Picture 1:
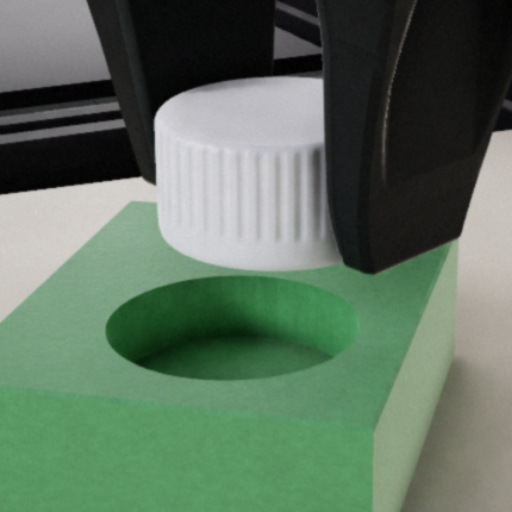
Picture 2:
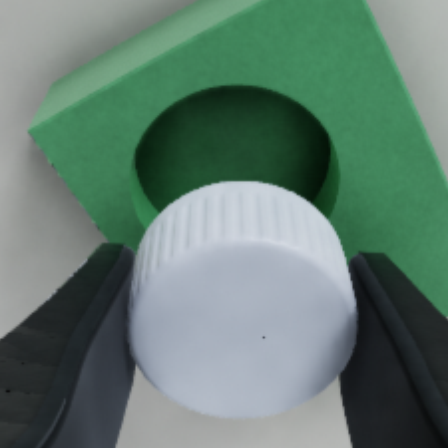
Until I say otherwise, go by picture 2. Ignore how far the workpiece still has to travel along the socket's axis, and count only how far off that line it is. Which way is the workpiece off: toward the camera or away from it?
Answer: Away from the camera, 10.4 mm.
